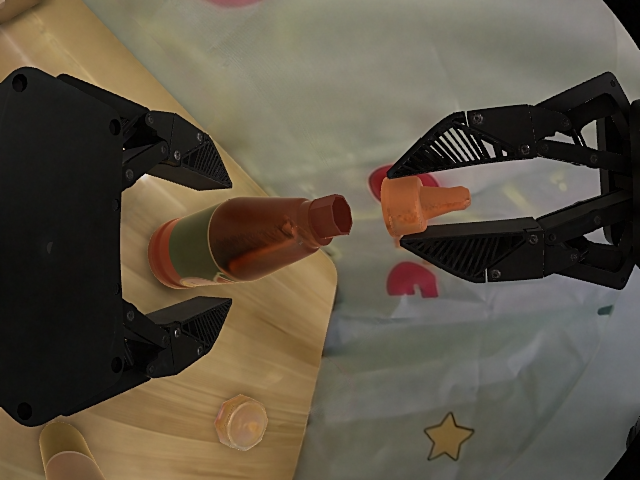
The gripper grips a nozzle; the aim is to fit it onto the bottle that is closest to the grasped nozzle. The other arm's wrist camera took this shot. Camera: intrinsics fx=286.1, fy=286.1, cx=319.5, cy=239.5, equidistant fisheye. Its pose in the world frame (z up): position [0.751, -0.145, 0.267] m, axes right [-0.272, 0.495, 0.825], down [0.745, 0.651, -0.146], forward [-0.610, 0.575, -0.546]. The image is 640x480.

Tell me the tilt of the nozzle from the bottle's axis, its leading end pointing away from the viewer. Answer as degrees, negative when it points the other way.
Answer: -2
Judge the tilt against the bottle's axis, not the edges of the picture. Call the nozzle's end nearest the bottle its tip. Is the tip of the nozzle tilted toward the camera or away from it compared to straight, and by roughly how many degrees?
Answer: Toward the camera, 2°
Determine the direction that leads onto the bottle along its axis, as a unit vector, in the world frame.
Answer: [0.00, 0.00, -1.00]
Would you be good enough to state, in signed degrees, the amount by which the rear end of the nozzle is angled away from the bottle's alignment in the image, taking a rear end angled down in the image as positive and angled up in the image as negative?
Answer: +4°
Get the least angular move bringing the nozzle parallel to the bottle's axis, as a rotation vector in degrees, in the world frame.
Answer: [4, -1, 0]
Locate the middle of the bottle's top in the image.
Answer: (342, 214)
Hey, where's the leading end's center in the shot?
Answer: (390, 207)
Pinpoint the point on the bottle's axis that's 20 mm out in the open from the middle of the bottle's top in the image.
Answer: (374, 207)
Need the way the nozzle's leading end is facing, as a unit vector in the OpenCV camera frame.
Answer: [-0.86, 0.09, 0.51]
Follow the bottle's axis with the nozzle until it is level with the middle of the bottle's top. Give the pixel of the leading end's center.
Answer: (343, 217)
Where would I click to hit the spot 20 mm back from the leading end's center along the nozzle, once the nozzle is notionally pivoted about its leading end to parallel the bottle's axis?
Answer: (426, 200)
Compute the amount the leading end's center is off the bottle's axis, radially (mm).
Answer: 1.9
